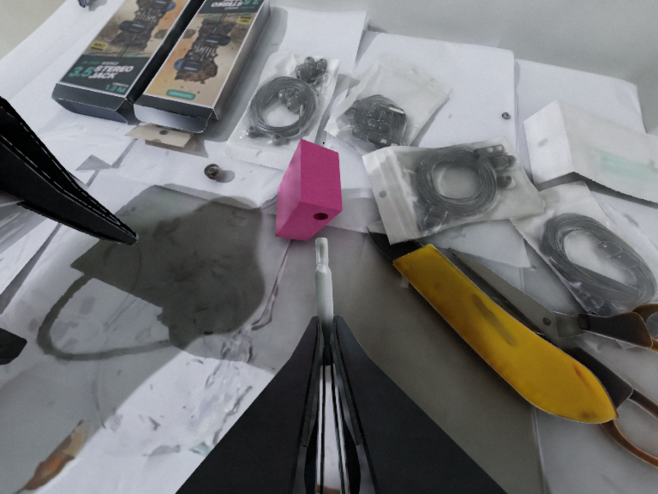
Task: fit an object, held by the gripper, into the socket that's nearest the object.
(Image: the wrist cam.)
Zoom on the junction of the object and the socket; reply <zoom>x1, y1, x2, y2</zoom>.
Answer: <zoom>260, 170, 430, 340</zoom>
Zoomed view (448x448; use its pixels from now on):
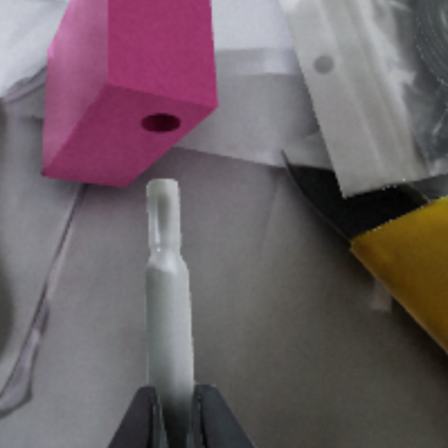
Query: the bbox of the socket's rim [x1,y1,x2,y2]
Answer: [140, 113, 181, 132]
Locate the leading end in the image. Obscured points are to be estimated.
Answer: [162, 182]
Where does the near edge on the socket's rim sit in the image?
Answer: [160, 113]
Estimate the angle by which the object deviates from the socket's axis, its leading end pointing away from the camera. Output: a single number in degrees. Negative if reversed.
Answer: -4
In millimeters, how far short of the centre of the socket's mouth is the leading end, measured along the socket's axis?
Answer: 17.8 mm
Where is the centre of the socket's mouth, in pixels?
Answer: [160, 123]
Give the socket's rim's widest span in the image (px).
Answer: 41 px
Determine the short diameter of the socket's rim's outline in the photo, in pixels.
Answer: 19 px
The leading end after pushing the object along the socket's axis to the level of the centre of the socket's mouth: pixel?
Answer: [160, 103]
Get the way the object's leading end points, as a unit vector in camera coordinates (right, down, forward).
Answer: [-0.05, -0.97, 0.25]
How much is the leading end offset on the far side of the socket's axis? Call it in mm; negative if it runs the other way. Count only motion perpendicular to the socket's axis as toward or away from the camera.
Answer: -9.4
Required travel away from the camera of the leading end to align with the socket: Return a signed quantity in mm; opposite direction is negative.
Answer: +9.4
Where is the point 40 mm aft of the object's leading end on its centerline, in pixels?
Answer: [171, 391]
